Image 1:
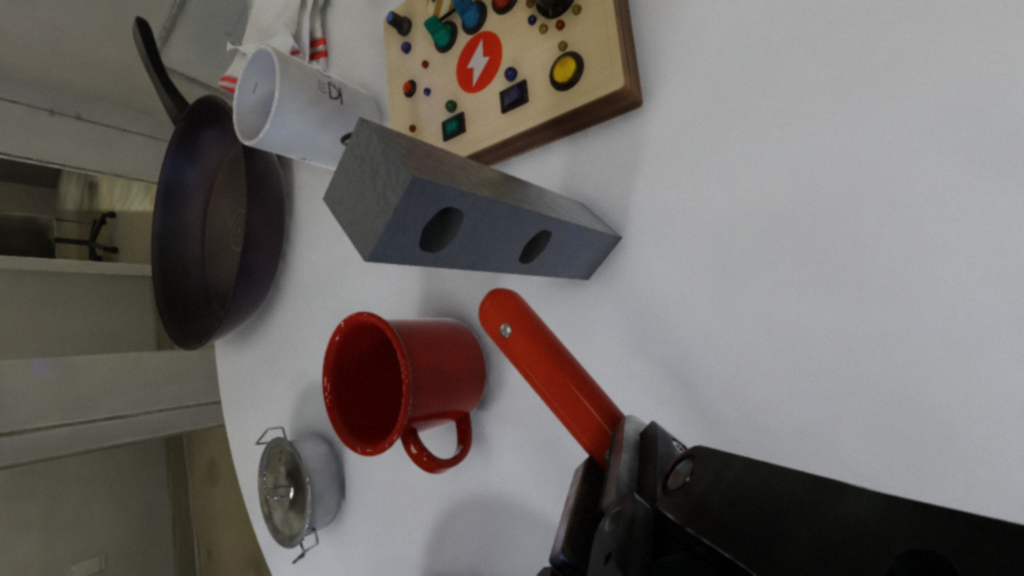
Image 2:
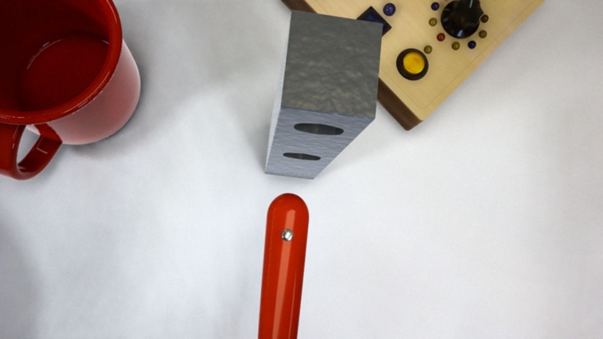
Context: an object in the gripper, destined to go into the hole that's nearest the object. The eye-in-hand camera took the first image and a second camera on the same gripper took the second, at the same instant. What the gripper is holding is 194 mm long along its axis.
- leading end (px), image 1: [487, 295]
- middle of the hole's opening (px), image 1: [441, 230]
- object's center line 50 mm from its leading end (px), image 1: [580, 403]
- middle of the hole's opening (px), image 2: [318, 129]
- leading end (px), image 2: [289, 193]
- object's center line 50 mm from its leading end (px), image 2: [278, 317]
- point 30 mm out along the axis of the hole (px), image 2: [311, 202]
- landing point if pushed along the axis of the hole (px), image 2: [296, 132]
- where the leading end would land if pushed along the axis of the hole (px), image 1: [449, 250]

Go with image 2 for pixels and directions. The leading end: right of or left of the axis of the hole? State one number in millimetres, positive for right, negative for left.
-9.1

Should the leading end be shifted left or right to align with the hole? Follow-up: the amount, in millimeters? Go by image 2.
right, 9.1 mm

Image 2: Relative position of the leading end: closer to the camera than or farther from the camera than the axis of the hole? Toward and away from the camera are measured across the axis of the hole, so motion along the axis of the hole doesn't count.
farther

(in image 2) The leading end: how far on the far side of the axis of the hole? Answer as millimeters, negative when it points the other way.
8.9
